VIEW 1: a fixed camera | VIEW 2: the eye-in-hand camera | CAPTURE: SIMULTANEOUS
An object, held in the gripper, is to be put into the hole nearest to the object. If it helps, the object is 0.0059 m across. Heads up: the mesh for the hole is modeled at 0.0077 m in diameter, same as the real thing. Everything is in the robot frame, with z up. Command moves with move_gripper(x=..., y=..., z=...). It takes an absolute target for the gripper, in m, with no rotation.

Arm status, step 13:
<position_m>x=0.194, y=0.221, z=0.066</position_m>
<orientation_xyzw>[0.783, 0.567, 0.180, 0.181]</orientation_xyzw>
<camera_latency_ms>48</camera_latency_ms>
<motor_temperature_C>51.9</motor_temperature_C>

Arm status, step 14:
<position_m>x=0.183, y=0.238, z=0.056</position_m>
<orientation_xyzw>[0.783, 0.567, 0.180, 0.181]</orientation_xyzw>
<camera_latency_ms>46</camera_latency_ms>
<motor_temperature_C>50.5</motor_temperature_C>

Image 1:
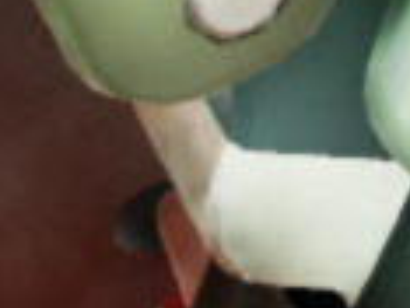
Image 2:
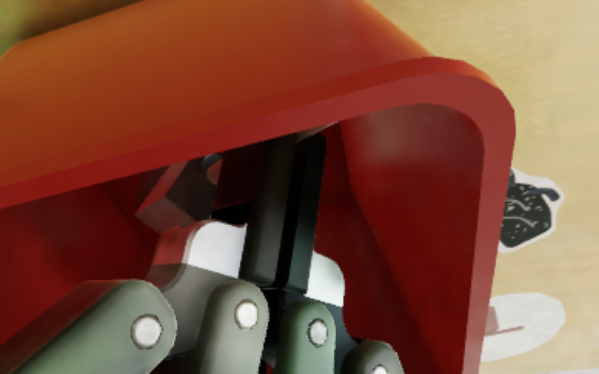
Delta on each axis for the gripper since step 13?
x=-0.011, y=0.017, z=-0.010
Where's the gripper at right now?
x=0.183, y=0.238, z=0.056
